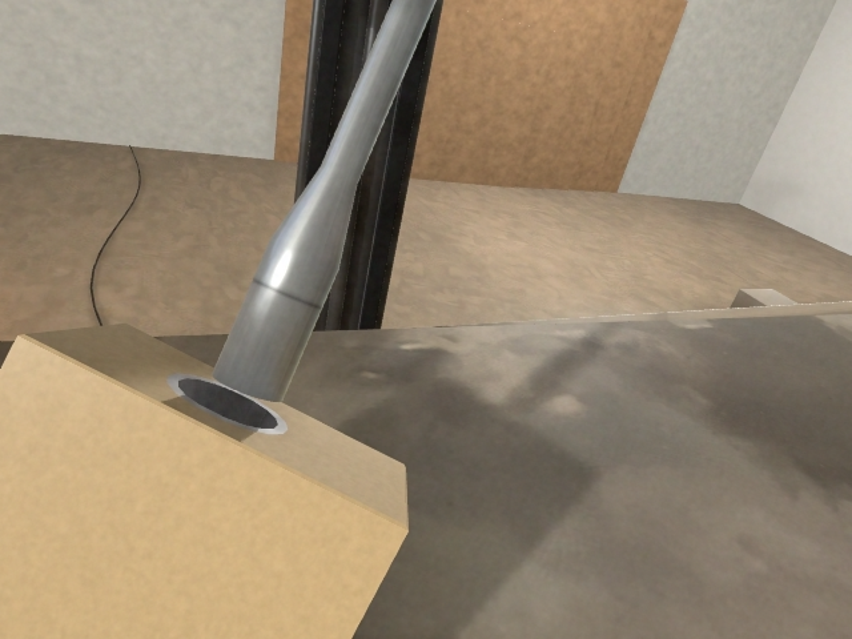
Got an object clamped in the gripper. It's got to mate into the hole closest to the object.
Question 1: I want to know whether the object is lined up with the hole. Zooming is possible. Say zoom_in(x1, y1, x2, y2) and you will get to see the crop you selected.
zoom_in(90, 150, 420, 480)
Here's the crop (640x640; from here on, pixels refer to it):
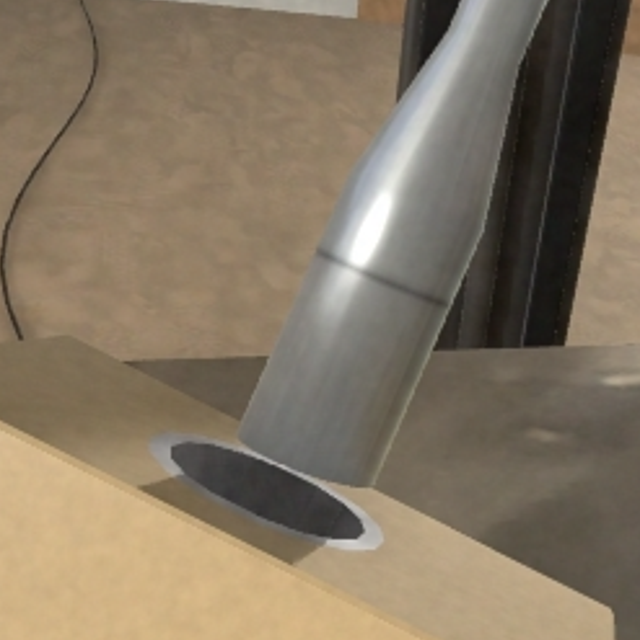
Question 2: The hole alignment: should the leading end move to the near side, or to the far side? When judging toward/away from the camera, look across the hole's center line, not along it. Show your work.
Leading end at [305, 461], hole at [270, 490]
Gap along the axis ≈ 3.4 mm
Pushed straight in, it lands at [290, 490]
Its miss has a component of 8.3 px to the far side
Scale that way ≈ 2.81 px/mm
Offset = 8.3 / 2.81 = 3.0 mm
Answer: Near side
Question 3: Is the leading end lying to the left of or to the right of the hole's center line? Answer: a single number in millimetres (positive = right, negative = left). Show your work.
Leading end at [305, 461], hole at [270, 490]
Gap along the axis ≈ 3.4 mm
Pushed straight in, it lands at [290, 490]
Its miss has a component of 18.0 px right
Scale that way ≈ 9.83 px/mm
Offset = 18.0 / 9.83 = 1.8 mm
Answer: 1.8
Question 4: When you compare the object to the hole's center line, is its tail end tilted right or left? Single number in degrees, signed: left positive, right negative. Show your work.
Leading end at [305, 461]
50 mm back along its center line: [479, 25]
If it were straight, that would be at [525, 43]
The difference has a component of 49.0 px left
At about 9.72 px/mm, that's 49.0 / 9.72 = 5.0 mm
Its tail end leans asin(5.0 / 50) = 6° that way, so its leading end points right
Answer: 6
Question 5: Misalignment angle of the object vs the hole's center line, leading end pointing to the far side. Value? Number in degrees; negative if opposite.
-3
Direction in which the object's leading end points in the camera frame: [-0.37, 0.93, -0.02]
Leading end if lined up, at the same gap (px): [285, 460]
